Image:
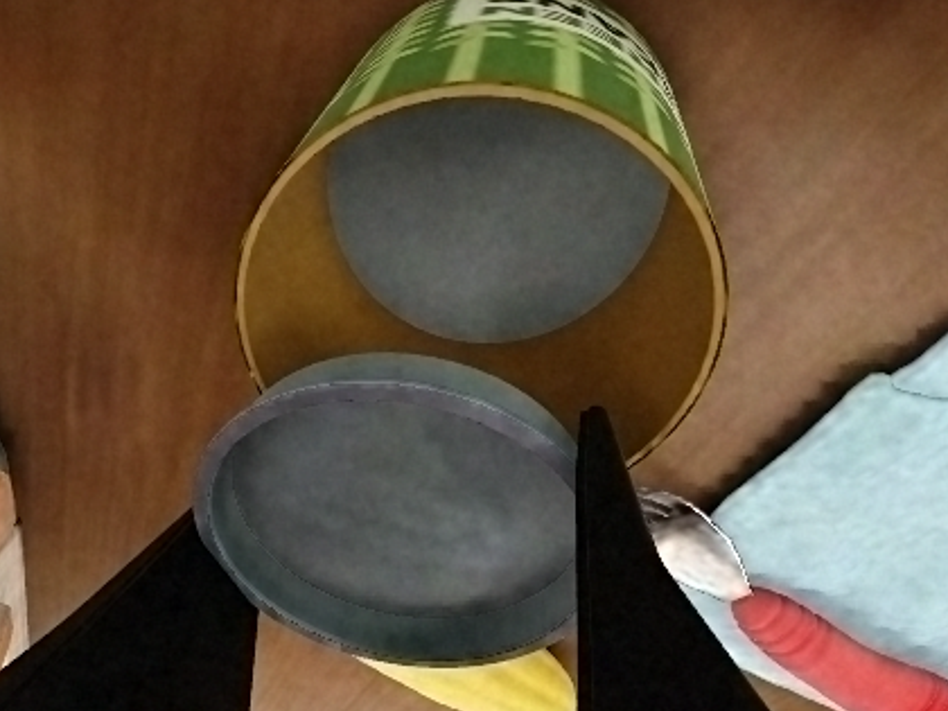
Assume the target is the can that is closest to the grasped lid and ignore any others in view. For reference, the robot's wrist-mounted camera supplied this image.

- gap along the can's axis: 2.8 mm
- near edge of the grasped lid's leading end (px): (430, 353)
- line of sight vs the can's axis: 34°
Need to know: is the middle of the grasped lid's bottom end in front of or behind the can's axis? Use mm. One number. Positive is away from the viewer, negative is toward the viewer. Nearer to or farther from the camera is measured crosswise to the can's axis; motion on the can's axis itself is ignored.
+29.0
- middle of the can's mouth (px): (460, 349)
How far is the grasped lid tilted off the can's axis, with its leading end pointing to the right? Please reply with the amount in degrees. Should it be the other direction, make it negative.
0
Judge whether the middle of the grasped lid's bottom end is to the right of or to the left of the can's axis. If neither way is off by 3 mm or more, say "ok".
left
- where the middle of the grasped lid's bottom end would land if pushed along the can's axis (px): (405, 492)
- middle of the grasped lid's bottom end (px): (403, 504)
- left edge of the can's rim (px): (242, 312)
